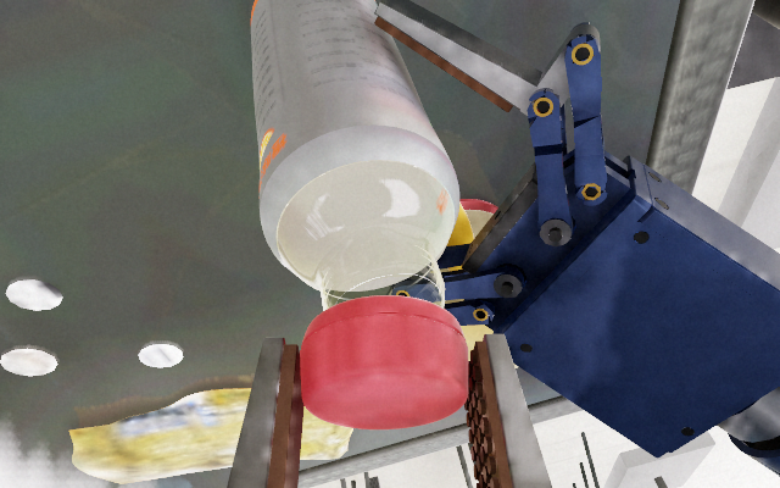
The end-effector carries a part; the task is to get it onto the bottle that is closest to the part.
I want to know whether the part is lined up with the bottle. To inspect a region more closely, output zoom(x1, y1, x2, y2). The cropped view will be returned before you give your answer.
zoom(260, 190, 510, 440)
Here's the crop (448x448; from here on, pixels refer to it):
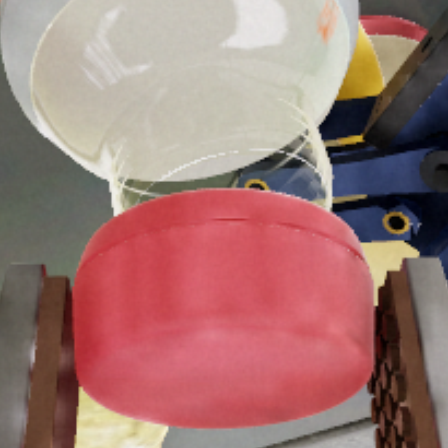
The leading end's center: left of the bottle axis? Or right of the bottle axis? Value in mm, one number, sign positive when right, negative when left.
-2
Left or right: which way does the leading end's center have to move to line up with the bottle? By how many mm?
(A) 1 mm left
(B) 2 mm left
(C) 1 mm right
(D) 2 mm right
D
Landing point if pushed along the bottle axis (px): (214, 222)
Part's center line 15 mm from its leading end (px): (225, 362)
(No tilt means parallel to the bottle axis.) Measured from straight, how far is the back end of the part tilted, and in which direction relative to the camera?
6°, away from the camera
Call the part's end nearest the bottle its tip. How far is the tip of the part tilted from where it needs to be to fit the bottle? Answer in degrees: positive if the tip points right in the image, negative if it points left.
+10°
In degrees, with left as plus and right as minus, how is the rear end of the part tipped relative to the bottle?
+10°
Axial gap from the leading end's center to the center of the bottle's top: 6 mm
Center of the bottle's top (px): (229, 219)
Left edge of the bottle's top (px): (125, 245)
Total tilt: 12°
